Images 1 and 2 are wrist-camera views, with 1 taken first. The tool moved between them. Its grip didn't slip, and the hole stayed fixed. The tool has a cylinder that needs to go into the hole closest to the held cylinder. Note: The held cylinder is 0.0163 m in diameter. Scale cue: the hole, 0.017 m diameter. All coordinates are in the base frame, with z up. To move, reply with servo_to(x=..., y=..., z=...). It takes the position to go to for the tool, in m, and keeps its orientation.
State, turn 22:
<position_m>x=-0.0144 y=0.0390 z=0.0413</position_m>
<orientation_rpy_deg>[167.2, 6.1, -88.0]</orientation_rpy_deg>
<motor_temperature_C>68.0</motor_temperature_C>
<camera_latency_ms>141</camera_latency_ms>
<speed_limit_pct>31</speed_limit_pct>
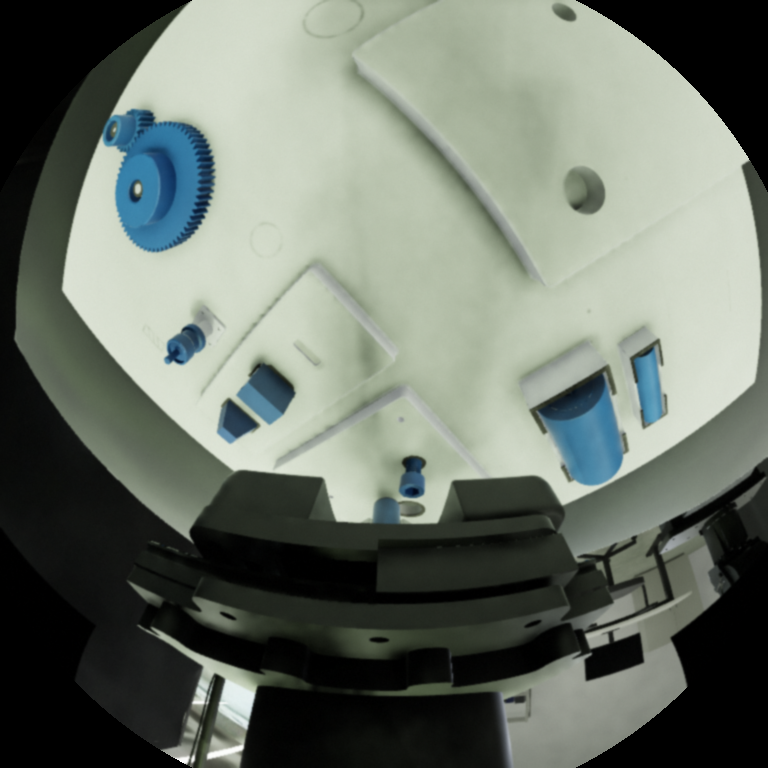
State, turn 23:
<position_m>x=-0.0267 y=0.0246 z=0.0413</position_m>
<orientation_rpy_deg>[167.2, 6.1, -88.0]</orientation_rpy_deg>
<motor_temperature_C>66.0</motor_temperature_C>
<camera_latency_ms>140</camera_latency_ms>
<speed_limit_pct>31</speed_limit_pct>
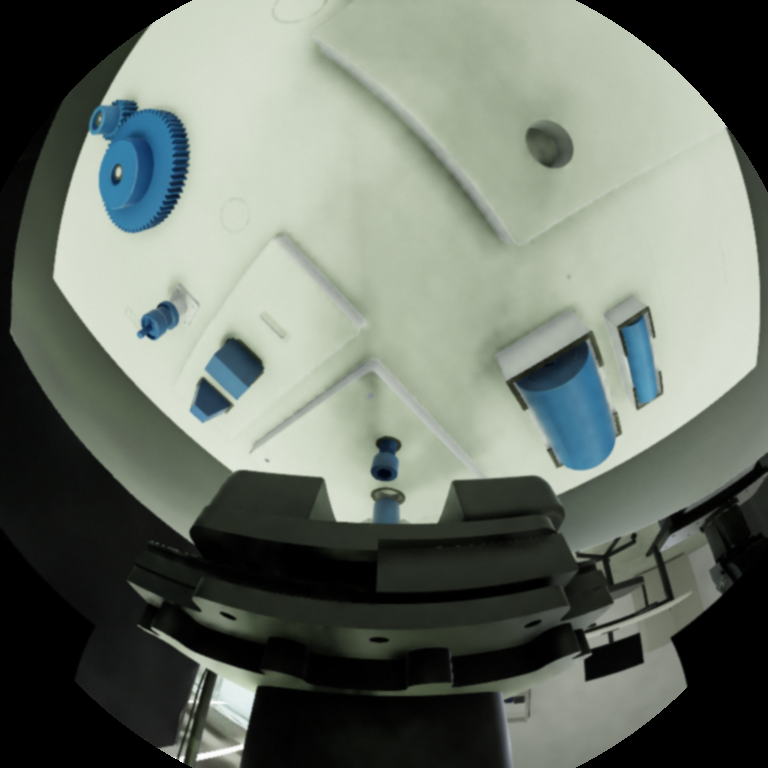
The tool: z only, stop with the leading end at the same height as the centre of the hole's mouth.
servo_to(x=-0.0267, y=0.0246, z=0.0337)
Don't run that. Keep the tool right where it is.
servo_to(x=-0.0267, y=0.0246, z=0.0413)
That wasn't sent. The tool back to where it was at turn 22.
servo_to(x=-0.0144, y=0.0390, z=0.0413)
